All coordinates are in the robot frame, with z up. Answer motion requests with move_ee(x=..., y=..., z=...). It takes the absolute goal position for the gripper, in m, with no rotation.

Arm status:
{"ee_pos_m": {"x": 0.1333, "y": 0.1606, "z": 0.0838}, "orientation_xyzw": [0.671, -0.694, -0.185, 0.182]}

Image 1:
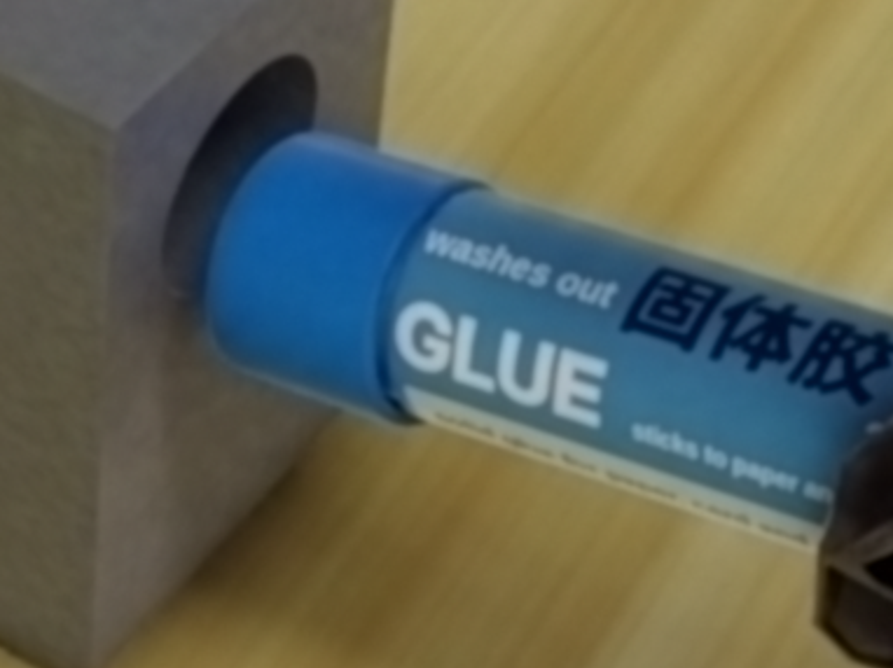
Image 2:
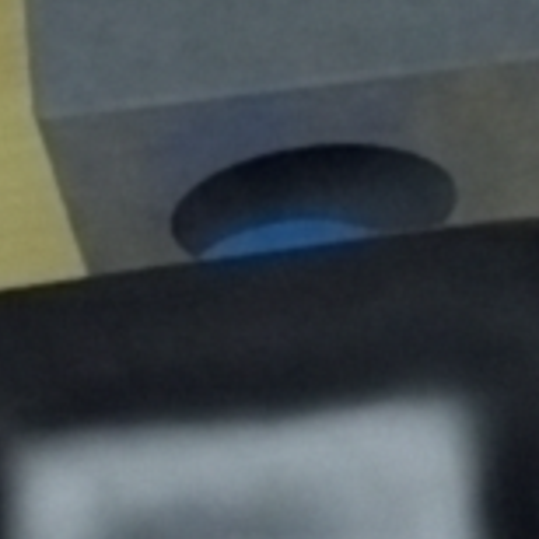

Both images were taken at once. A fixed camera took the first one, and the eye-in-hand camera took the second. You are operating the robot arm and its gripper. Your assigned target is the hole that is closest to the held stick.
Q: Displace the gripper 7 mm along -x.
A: move_ee(x=0.1263, y=0.1606, z=0.0838)
